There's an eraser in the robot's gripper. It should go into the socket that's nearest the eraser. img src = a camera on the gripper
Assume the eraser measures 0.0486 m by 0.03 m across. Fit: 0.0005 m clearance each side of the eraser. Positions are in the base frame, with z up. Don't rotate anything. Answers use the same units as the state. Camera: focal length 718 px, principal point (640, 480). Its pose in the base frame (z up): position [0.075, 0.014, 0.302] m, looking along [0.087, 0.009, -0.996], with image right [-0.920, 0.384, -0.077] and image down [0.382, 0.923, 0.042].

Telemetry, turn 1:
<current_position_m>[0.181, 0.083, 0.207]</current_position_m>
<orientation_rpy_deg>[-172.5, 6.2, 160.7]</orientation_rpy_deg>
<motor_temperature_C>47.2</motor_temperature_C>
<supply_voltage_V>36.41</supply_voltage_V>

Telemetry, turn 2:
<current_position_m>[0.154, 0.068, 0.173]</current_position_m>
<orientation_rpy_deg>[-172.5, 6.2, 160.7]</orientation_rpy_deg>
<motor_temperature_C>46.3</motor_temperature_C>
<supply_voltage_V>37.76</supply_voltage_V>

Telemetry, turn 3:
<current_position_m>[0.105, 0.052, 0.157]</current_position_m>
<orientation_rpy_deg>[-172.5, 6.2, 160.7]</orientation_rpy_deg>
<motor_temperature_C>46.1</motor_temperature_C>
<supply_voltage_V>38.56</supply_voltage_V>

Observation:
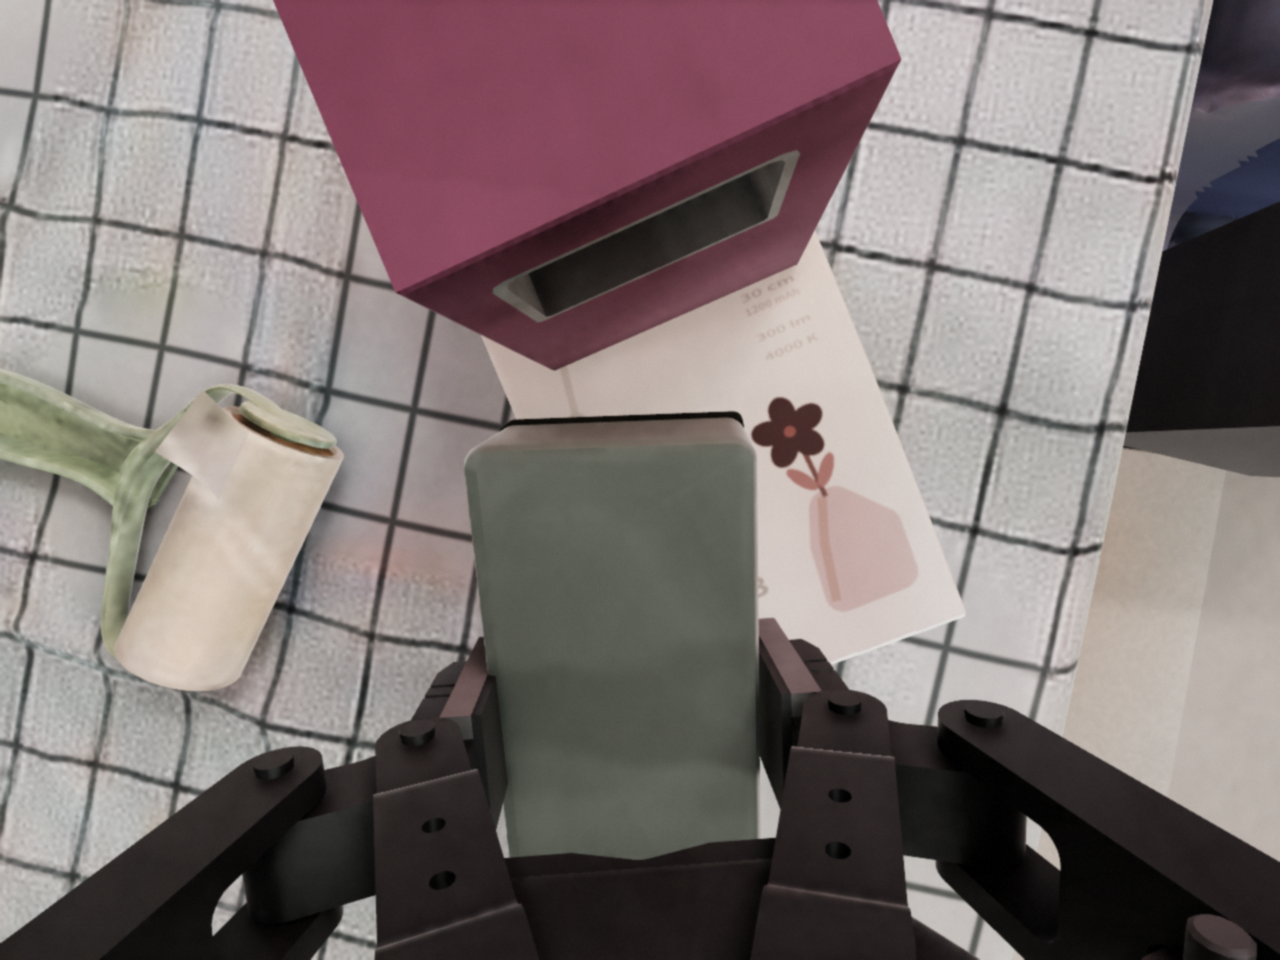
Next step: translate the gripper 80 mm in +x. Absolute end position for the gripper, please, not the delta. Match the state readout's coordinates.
[0.185, 0.052, 0.157]

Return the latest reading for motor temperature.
46.1 C

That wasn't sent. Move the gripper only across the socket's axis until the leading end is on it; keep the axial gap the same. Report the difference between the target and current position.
[-0.018, 0.000, -0.003]
